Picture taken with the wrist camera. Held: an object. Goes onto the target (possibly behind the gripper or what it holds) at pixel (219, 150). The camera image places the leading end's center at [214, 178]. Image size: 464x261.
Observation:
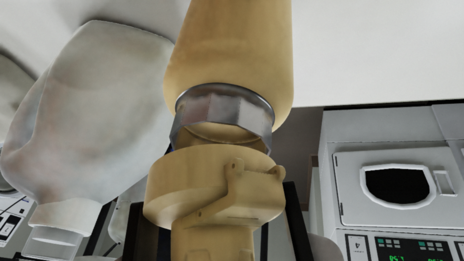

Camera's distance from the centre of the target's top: 15.5 cm
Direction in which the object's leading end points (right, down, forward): [-0.06, -0.81, 0.58]
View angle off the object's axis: 65°
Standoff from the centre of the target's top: 21.6 mm
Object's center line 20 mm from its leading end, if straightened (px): [208, 215]
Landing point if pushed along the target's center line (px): [219, 143]
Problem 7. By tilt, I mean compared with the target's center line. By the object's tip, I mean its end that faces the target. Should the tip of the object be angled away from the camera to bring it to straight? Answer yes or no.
no
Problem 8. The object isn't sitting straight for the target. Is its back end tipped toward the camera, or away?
Toward
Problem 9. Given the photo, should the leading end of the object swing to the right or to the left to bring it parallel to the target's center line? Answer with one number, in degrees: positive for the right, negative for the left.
+9
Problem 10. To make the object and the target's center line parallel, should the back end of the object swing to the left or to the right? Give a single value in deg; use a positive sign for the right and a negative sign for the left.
-9
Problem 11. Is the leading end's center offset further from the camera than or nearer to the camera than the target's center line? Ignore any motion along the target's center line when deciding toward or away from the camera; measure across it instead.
Nearer
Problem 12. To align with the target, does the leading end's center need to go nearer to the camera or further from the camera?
Further
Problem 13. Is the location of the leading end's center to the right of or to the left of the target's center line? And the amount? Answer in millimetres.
Left, 0.7 mm
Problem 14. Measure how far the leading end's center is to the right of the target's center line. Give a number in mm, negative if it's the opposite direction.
-0.7
